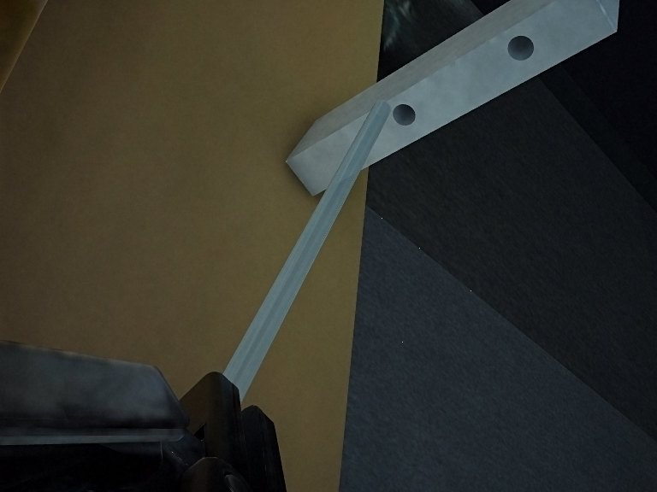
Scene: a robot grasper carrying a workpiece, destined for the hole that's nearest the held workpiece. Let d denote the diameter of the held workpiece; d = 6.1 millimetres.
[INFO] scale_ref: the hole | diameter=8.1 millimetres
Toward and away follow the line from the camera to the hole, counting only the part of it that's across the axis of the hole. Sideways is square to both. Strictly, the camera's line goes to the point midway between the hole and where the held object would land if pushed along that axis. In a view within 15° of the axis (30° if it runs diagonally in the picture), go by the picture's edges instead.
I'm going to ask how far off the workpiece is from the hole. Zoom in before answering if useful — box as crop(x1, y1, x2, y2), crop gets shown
crop(330, 50, 440, 160)
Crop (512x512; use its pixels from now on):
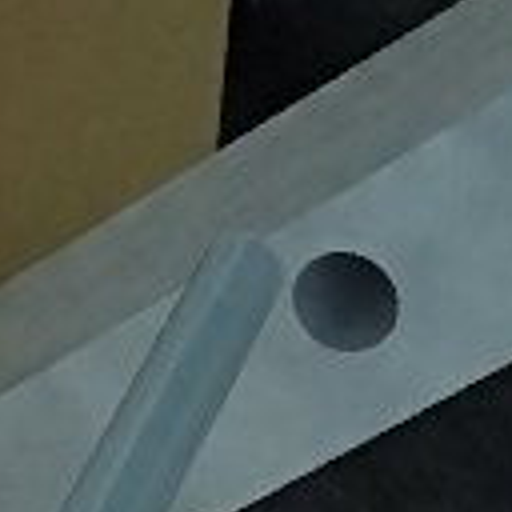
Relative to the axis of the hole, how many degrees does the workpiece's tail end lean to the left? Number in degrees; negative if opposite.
-2
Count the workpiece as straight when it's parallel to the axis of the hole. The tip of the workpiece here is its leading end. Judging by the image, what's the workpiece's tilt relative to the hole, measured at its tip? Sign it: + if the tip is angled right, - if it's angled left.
-2°
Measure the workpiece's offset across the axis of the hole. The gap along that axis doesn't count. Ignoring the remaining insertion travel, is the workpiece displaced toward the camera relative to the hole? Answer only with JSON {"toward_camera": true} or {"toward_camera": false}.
{"toward_camera": true}
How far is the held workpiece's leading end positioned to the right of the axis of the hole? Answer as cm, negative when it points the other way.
-0.76
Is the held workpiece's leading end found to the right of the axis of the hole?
no
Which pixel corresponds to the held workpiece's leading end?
[243, 271]
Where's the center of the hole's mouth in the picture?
[345, 302]
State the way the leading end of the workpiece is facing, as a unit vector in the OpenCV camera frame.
[0.29, -0.57, 0.77]
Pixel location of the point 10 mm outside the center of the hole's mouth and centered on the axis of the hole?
[312, 361]
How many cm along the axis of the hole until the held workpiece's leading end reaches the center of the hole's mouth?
0.67 cm
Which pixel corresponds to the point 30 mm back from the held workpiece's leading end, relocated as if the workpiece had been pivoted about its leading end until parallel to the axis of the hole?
[125, 461]
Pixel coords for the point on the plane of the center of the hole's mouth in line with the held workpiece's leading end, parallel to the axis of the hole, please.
[267, 233]
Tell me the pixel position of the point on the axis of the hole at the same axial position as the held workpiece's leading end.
[323, 341]
